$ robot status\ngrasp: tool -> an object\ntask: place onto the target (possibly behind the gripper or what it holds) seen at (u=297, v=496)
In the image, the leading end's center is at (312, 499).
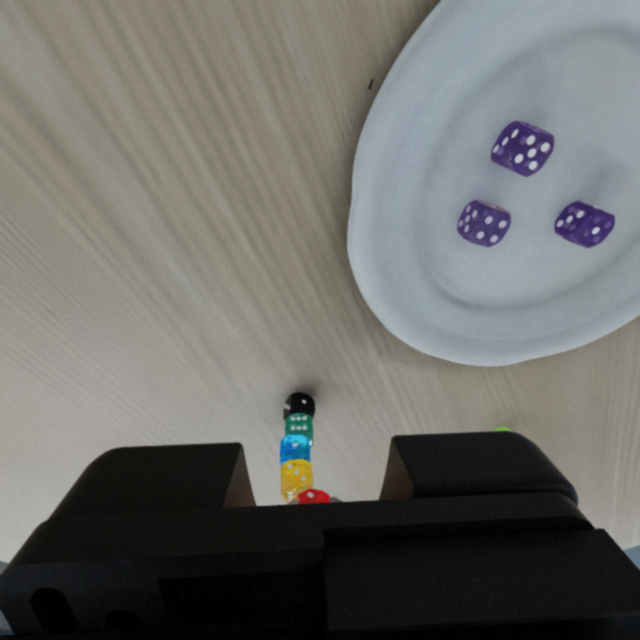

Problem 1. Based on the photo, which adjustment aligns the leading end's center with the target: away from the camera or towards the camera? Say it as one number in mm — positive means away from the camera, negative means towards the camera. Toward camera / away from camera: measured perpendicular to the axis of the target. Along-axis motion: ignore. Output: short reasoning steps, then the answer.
Leading end at (312, 499), target at (297, 496)
Gap along the axis ≈ 2.0 mm
Pushed straight on, it lands at (312, 495)
Its miss has a component of 0.5 px towards the camera
Scale that way ≈ 1.25 px/mm
Offset = 0.5 / 1.25 = 0.4 mm
Answer: 0.4
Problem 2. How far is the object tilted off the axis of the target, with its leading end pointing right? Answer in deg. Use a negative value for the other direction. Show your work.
Leading end at (312, 499)
10 mm back along its center line: (313, 521)
If it were straight, that would be at (313, 524)
The difference has a component of 0.4 px left
At about 2.48 px/mm, that's 0.4 / 2.48 = 0.2 mm
Its tail end leans asin(0.2 / 10) = 1° that way, so its leading end points right
Answer: 1
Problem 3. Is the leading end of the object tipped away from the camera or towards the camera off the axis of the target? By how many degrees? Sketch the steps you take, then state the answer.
Leading end at (312, 499)
10 mm back along its center line: (313, 521)
If it were straight, that would be at (313, 524)
The difference has a component of 2.7 px towards the camera
At about 1.23 px/mm, that's 2.7 / 1.23 = 2.2 mm
Its tail end leans asin(2.2 / 10) = 13° that way, so its leading end points away from the camera
Answer: away, 13°
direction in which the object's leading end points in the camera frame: [-0.05, -0.38, 0.92]
